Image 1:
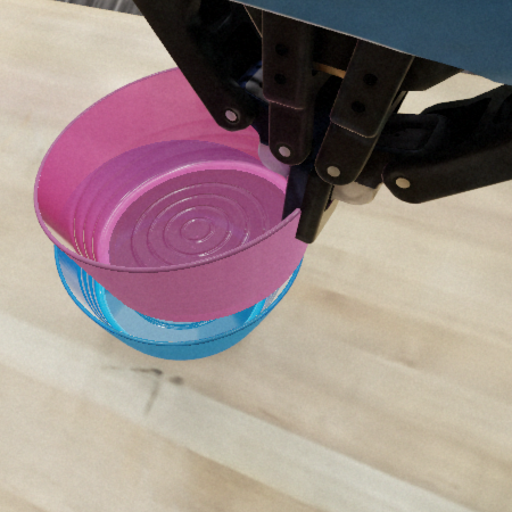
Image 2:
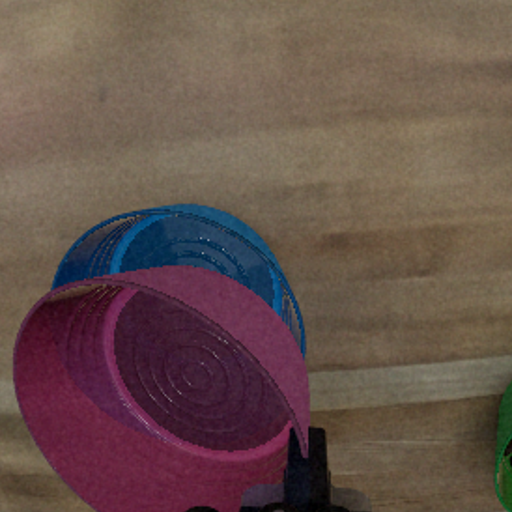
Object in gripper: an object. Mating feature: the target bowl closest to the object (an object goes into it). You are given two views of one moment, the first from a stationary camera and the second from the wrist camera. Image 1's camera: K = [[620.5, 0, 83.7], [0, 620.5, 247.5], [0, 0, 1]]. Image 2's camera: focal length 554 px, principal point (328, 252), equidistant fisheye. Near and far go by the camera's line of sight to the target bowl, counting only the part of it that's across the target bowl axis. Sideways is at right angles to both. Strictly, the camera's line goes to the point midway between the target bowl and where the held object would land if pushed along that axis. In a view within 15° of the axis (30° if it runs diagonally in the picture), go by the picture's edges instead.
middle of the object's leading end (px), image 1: (198, 235)
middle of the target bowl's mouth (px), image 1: (175, 231)
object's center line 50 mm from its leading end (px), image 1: (172, 151)
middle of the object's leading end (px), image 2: (200, 370)
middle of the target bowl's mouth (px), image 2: (171, 340)
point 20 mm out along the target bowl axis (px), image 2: (159, 365)
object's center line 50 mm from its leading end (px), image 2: (142, 441)
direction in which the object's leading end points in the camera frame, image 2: [0.22, -0.33, 0.92]
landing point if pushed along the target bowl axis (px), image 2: (206, 352)
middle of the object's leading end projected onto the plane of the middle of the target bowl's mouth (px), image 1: (199, 252)

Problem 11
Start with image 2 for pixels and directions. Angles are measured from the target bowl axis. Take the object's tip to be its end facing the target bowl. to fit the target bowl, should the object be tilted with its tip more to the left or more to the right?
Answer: left

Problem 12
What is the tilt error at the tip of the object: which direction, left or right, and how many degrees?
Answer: Right, 12°

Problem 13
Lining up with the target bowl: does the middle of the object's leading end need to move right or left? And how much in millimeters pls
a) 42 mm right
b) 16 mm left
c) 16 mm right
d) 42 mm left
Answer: b

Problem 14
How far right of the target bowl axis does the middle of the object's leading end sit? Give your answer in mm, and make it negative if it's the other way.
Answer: 16
